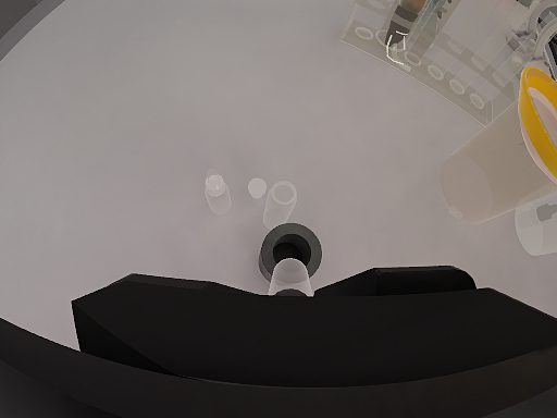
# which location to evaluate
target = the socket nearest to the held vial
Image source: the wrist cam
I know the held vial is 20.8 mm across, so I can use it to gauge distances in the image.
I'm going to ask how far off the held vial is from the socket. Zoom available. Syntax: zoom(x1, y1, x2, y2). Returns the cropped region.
zoom(240, 220, 370, 350)
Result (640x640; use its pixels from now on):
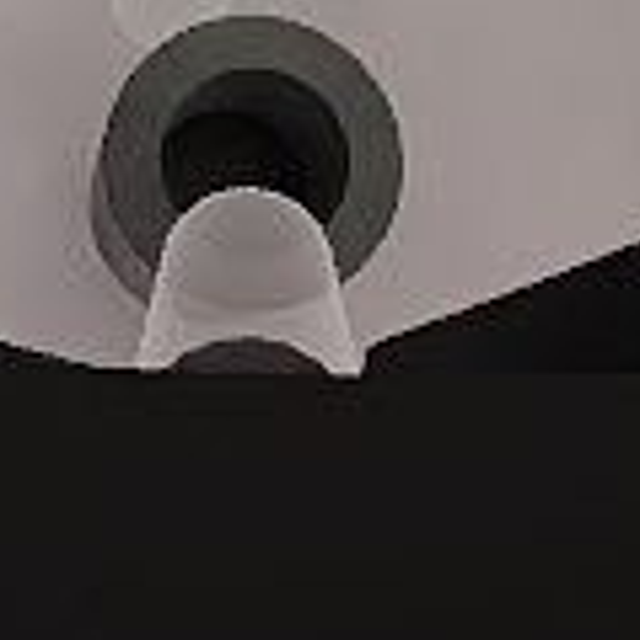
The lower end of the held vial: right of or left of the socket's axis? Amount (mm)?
left, 1.8 mm
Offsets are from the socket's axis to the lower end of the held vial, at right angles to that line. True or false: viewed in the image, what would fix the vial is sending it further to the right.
True
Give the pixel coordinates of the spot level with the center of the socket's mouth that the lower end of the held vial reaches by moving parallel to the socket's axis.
[242, 269]
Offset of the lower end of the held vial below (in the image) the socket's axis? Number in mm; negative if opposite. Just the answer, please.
14.1
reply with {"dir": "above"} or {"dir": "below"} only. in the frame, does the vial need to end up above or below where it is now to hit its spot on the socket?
{"dir": "above"}
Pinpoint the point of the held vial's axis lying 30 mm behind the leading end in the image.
[246, 342]
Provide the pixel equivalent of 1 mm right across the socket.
7.7
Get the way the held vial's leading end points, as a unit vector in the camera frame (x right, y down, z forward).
[0.04, -0.03, 1.00]
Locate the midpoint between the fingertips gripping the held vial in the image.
[245, 438]
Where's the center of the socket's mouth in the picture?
[256, 160]
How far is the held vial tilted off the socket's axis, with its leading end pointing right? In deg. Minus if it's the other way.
8.2
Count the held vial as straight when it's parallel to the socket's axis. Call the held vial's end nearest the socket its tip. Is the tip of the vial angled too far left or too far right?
Too far right
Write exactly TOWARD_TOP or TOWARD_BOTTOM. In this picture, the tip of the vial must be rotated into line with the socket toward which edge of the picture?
TOWARD_BOTTOM
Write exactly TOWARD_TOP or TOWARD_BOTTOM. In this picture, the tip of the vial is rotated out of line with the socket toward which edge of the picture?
TOWARD_TOP
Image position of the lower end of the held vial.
[246, 267]
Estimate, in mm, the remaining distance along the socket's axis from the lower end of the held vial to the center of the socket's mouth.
Hard to tell from nearly end-on: about 0 to 14 mm. A look from the side would settle it.
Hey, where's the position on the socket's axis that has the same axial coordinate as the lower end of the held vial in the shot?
[260, 156]
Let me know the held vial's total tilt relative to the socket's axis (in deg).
20.8°
